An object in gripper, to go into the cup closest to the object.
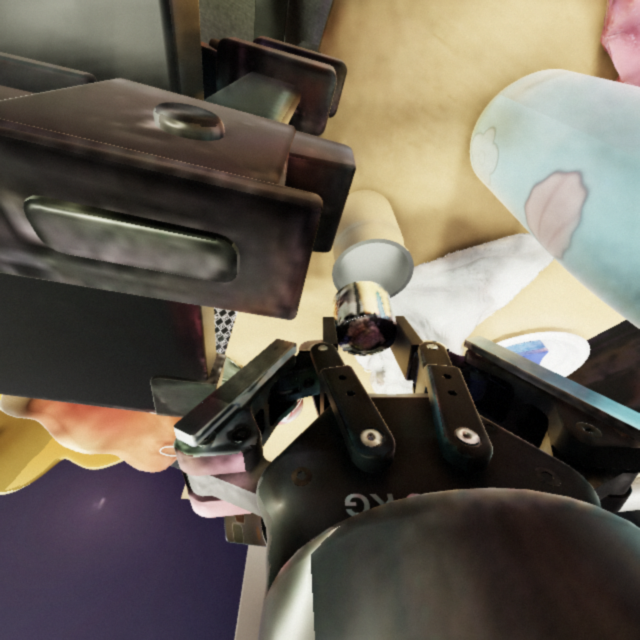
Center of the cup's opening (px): (372, 274)
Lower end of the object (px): (360, 303)
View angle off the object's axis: 42 deg
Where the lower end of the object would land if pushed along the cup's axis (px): (357, 276)
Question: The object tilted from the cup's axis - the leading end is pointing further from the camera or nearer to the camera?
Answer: Further
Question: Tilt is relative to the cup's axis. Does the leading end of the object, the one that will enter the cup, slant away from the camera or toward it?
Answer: away
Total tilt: 3 deg
